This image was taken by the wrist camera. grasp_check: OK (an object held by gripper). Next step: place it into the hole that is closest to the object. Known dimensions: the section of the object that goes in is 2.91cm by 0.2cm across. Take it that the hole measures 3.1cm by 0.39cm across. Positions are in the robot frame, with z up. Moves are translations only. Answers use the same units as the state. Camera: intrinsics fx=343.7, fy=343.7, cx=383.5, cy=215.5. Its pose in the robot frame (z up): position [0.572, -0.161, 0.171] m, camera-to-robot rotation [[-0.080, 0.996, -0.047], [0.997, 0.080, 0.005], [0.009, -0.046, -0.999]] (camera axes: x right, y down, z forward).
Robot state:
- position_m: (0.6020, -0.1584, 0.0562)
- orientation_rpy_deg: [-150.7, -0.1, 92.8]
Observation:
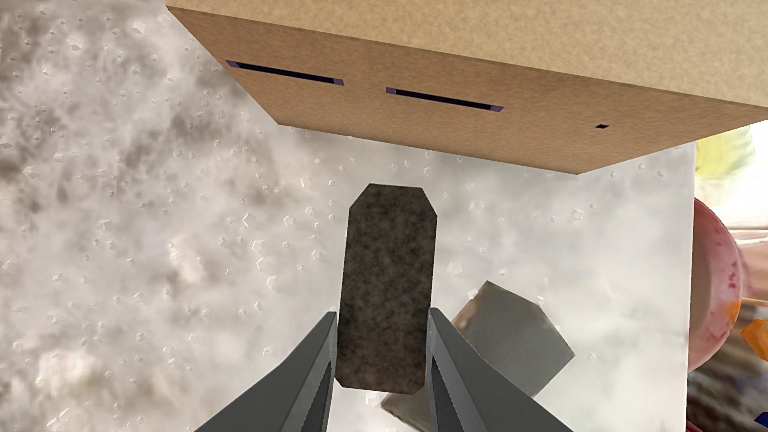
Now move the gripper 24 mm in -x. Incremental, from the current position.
(-0.0240, 0.0000, 0.0000)
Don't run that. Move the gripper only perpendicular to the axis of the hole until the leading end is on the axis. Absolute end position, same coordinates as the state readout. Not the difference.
(0.6029, -0.1477, 0.0530)
